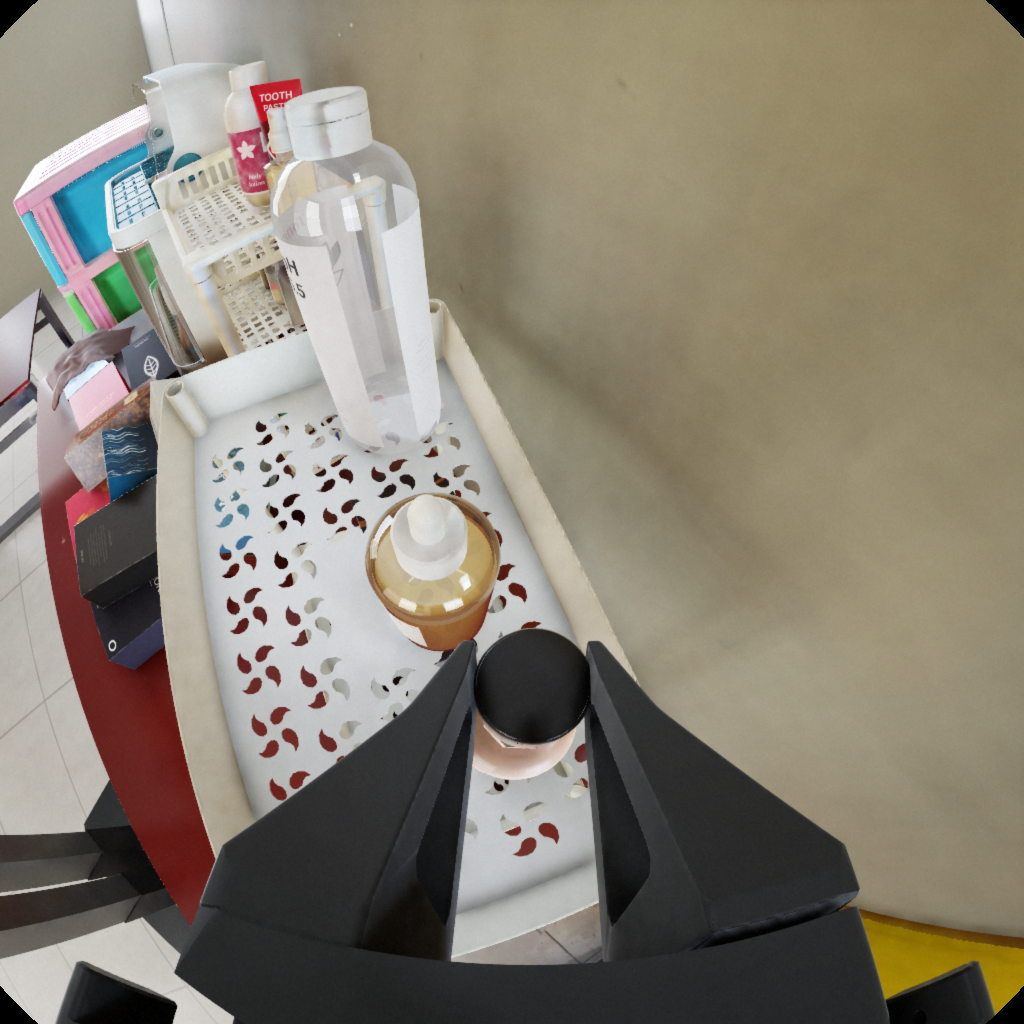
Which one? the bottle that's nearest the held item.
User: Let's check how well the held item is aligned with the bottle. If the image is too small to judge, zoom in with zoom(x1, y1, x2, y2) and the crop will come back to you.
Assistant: zoom(430, 610, 620, 800)
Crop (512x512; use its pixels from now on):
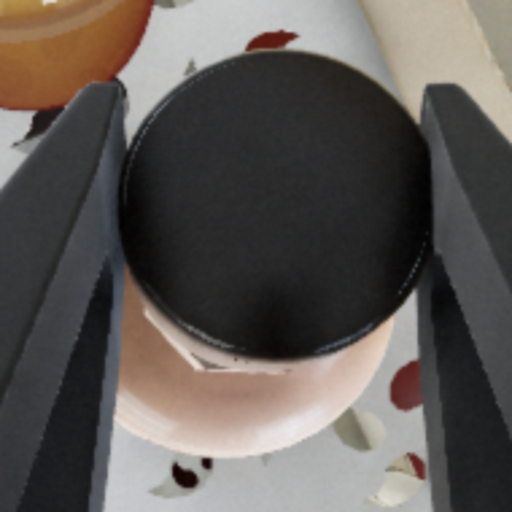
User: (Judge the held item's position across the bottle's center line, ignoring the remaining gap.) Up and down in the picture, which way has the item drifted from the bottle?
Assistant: Up
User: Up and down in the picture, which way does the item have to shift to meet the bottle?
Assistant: Down
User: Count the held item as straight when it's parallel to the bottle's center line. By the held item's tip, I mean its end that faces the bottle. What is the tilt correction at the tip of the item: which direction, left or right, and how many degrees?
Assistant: Left, 6°
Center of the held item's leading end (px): (264, 235)
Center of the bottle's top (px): (251, 271)
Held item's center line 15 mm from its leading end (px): (266, 212)
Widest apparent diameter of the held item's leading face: 281 px
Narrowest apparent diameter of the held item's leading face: 269 px
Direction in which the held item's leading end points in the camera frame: [0.02, 0.49, 0.87]
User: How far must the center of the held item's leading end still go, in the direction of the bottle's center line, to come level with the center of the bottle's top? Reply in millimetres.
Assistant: Unclear when looking along the axis: roughly 1 to 15 mm. A side view would help.
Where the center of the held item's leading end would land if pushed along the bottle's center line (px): (257, 242)
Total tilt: 6 deg
